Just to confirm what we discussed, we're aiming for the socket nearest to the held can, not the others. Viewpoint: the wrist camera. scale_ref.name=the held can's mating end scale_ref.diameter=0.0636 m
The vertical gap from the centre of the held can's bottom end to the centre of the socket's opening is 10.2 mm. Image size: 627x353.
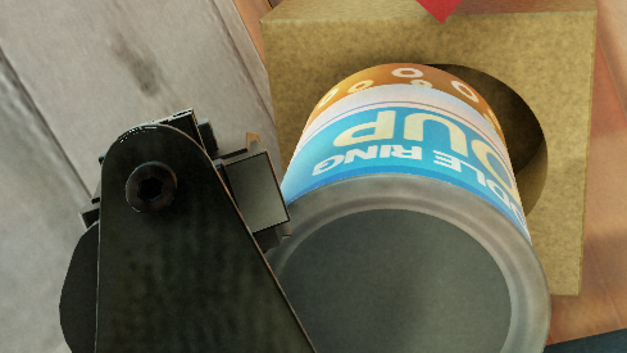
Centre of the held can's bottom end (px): (402, 163)
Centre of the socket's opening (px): (442, 161)
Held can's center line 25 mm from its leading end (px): (399, 199)
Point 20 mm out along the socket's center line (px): (434, 191)
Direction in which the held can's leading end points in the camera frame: [0.07, -0.42, 0.90]
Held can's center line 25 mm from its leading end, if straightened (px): (386, 202)
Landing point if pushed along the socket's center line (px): (407, 149)
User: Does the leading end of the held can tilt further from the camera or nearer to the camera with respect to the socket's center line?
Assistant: Further
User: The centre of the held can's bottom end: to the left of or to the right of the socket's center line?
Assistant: Left
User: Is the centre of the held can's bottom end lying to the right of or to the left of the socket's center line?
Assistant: Left
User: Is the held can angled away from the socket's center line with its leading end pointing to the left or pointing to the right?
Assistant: Left
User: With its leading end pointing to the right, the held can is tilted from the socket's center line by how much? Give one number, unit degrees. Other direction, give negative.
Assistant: -7
